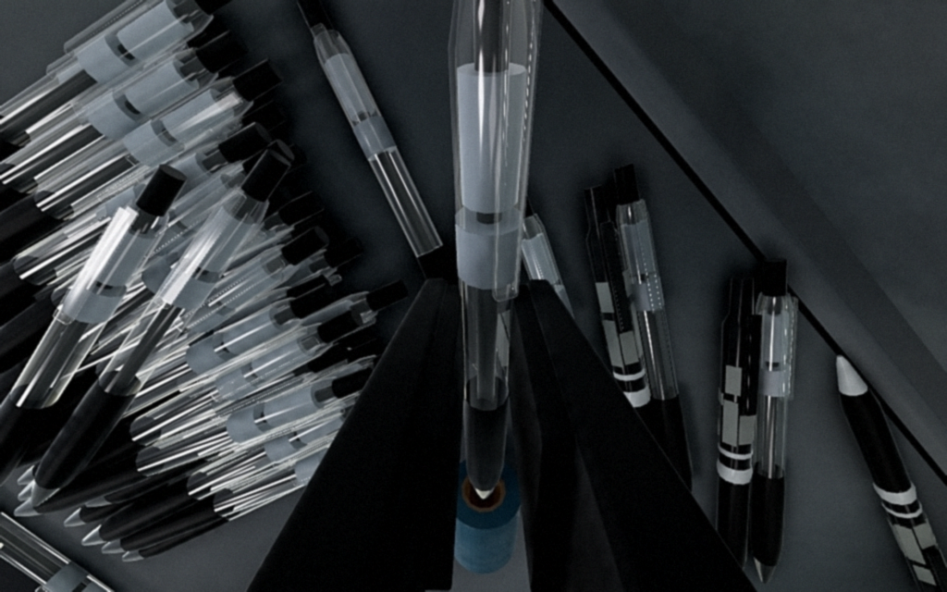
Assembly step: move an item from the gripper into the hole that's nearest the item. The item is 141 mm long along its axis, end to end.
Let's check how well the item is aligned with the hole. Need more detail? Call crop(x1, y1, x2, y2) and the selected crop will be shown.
crop(400, 390, 570, 560)
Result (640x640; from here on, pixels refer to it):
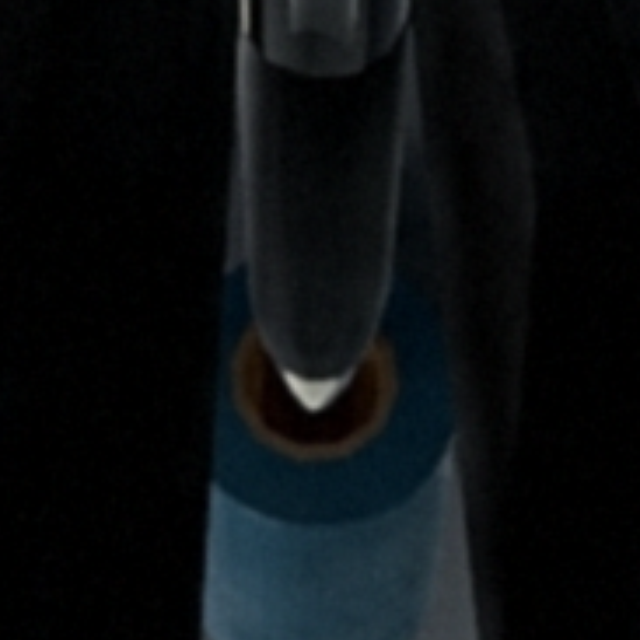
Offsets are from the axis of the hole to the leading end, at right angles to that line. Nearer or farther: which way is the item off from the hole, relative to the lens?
Nearer
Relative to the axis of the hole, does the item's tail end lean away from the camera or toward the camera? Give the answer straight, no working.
Toward
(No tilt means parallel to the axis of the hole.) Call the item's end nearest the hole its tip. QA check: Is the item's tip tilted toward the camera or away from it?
The tip is tilted 6° away from the camera.
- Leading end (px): [315, 396]
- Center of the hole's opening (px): [314, 374]
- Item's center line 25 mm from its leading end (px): [318, 257]
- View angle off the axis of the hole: 28 degrees
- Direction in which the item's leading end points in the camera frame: [0.01, 0.75, 0.66]
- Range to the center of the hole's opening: 14.5 cm
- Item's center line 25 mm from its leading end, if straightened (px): [318, 225]
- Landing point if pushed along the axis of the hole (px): [315, 405]
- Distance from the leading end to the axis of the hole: 2.8 mm
